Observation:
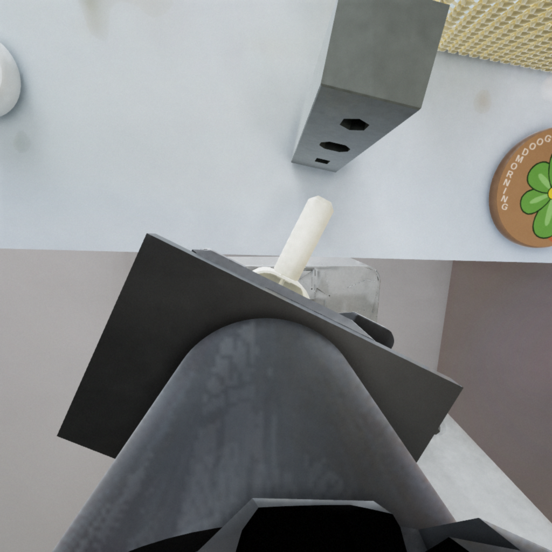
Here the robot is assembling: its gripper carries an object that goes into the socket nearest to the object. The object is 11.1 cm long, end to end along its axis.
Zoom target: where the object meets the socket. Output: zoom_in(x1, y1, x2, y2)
zoom_in(210, 100, 450, 340)
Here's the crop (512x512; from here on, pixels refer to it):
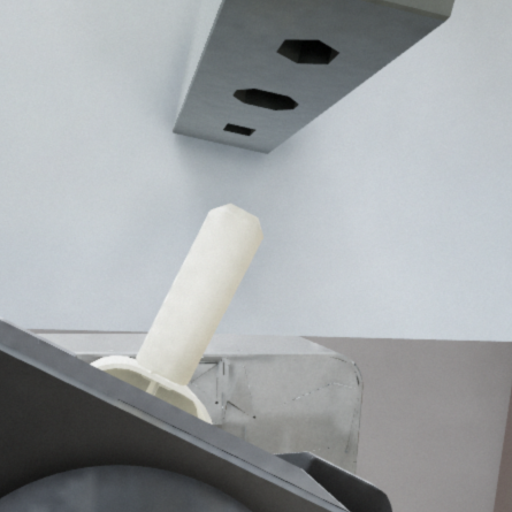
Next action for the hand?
Tilt the object's back end 14° right and 6° farther from the camera, pivoting on its leading end. Shift the object 0.7 mm left. Then slide it straight in.
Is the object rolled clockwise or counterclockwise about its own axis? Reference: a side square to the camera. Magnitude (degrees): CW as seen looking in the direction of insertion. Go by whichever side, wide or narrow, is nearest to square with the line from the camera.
8° clockwise
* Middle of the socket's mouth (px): (265,99)
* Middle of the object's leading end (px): (242,211)
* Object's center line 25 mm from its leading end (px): (202,289)
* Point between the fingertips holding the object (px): (113,457)
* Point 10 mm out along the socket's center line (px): (256,137)
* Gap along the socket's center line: 30.7 mm
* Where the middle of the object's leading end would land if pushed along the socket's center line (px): (268,100)
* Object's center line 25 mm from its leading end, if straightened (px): (223,296)
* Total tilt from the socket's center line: 16°
